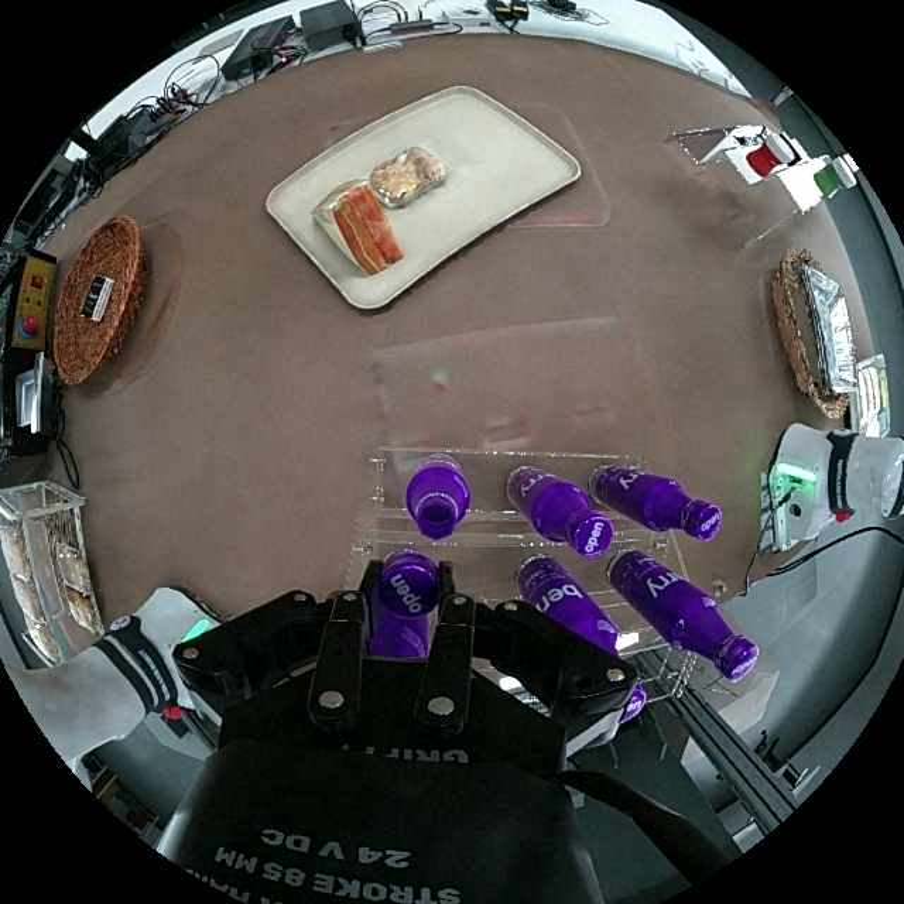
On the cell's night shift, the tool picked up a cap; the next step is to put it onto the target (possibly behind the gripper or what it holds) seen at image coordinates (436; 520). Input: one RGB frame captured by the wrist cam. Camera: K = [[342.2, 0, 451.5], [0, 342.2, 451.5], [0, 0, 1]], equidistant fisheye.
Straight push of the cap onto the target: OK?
Not yet. Tilt the cap's rear end 7 deg farther from the camera, pivoting on its leading end. Move the cap 8.9 mm right and 22.4 mm closer to the camera. Then slide it straight on.
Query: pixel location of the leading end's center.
(411, 580)
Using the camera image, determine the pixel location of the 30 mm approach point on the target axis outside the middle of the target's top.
(435, 537)
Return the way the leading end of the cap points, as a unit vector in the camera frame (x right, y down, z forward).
[-0.04, 0.05, 1.00]
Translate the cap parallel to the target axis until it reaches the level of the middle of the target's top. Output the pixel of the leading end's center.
(416, 554)
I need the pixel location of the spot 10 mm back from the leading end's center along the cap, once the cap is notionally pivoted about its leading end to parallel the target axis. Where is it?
(409, 589)
